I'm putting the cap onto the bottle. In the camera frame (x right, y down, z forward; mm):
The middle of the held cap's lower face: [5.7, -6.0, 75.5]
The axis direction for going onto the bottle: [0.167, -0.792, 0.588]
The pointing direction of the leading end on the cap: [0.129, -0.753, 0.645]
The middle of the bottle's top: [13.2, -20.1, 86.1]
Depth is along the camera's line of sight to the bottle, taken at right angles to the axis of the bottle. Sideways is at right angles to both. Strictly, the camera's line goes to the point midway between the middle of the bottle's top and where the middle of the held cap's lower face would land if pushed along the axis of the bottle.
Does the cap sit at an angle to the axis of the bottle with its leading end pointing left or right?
Left
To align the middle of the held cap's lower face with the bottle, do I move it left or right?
Right
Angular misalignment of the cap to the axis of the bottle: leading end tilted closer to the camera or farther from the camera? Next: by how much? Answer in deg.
Farther, 3.9 degrees
